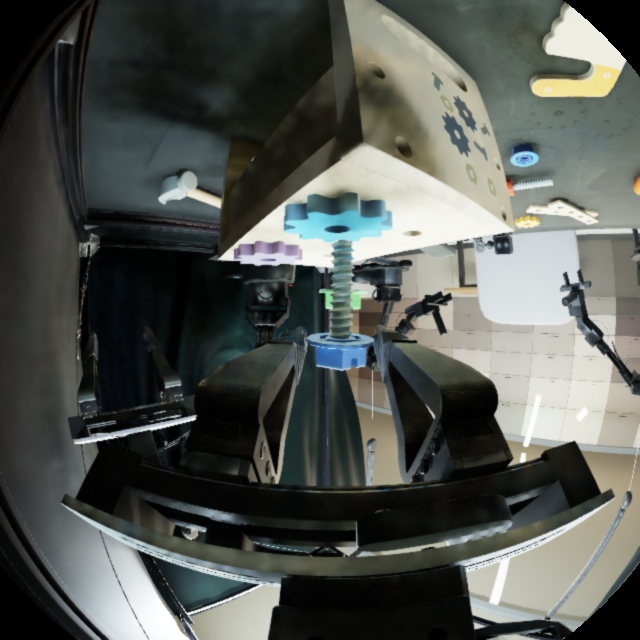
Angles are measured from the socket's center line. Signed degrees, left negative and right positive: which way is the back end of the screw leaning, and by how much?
-2.1°
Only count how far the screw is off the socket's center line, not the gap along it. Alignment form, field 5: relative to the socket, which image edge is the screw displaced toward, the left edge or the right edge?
Right edge
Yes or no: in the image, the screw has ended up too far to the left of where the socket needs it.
No
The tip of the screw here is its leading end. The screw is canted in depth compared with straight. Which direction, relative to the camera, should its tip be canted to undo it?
Away from the camera
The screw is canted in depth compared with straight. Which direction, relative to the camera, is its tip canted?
Toward the camera
